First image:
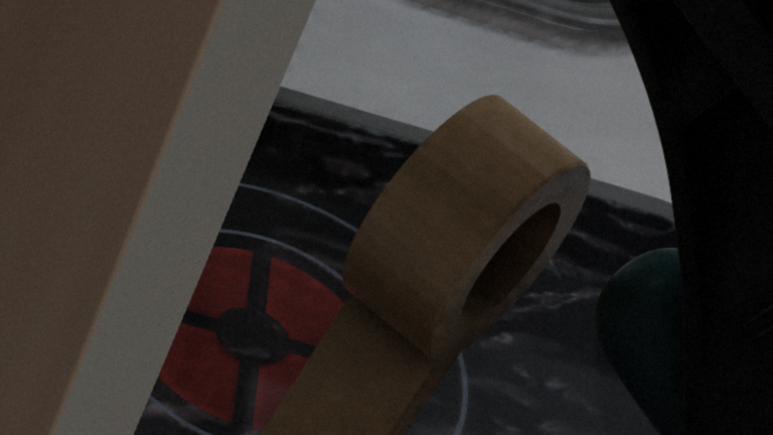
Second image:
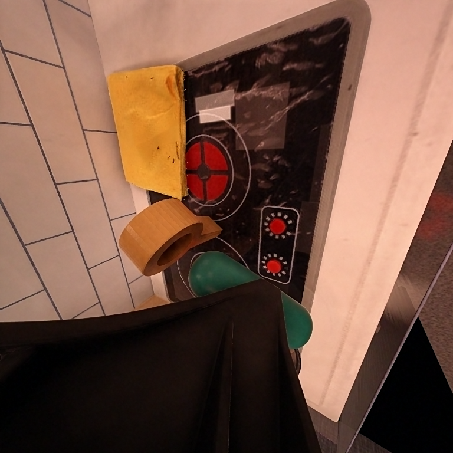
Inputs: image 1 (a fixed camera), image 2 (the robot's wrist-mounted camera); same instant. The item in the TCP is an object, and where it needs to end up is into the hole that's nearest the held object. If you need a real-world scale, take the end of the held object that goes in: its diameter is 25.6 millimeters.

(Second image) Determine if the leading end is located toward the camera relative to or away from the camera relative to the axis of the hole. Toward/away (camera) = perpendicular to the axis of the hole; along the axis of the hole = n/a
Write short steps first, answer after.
The second image: leading end at (193, 263), hole at (176, 249)
The first image: leading end at (624, 265), hole at (511, 263)
Let g be the gap along the axis, d the offset away from the second image's camera, and s the offset to the right in the second image
s ≈ 1.6 mm
In the second image it looks 10.9 mm out along the axis: 0.96 g + 0.28 d = 10.9
In the first image it looks -12.3 mm across the axis (down is positive): 0.97 d + 0.23 s = -12.3
Solving: g = 15.2 mm, d = -13.1 mm
So: Toward

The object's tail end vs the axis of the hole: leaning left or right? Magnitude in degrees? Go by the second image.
14° right

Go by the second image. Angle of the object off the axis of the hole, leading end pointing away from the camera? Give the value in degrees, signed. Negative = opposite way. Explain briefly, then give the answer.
If it were straight, the object would be seen about 80° from end-on
It's seen about 91° from end-on
Its tail end leans 91 - 80 = 11° away from the camera, so its leading end points toward the camera
So: -11
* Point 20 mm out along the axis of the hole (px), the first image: (597, 332)
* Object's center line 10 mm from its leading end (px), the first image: (659, 309)
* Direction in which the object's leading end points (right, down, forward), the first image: [-0.61, -0.79, 0.08]
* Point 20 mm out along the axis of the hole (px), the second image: (199, 273)
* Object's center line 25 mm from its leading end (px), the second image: (233, 288)
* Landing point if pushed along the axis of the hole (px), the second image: (174, 242)
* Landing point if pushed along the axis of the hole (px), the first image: (559, 213)
